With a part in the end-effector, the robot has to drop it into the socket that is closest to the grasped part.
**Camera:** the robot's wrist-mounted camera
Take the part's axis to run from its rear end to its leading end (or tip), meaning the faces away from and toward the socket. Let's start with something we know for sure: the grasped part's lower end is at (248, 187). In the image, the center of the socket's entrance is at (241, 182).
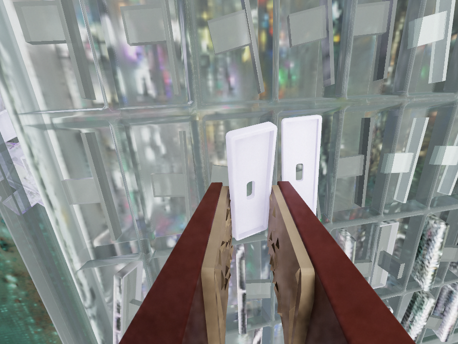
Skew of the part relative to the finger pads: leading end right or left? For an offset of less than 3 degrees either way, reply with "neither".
left

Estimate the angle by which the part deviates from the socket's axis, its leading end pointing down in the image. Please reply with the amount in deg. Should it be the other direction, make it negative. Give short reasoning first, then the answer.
Leading end at (248, 187)
10 mm back along its center line: (266, 208)
If it were straight, that would be at (259, 197)
The difference has a component of 13.0 px down in the image
At about 3.79 px/mm, that's 13.0 / 3.79 = 3.4 mm
Its rear end leans asin(3.4 / 10) = 20° that way, so its leading end points up in the image
=> -20

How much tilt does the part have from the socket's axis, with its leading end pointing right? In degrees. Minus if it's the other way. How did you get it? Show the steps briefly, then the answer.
Leading end at (248, 187)
10 mm back along its center line: (266, 208)
If it were straight, that would be at (259, 197)
The difference has a component of 8.6 px right
At about 3.8 px/mm, that's 8.6 / 3.8 = 2.3 mm
Its rear end leans asin(2.3 / 10) = 13° that way, so its leading end points left
=> -13

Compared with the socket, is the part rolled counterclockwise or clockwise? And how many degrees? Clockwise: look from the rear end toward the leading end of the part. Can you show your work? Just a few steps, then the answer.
Across its leading end, its midline runs from (228, 193) to (266, 181)
Matched to the socket, that would run from (228, 191) to (266, 183)
So it's rolled about 7° counterclockwise
=> counterclockwise, 7 degrees

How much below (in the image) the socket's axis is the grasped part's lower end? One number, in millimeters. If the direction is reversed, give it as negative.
-0.5
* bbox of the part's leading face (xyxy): [224, 119, 270, 235]
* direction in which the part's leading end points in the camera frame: [-0.41, -0.62, 0.67]
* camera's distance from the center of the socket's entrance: 7.2 cm
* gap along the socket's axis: 8.9 mm
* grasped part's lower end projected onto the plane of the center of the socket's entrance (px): (240, 180)
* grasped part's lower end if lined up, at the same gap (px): (249, 189)
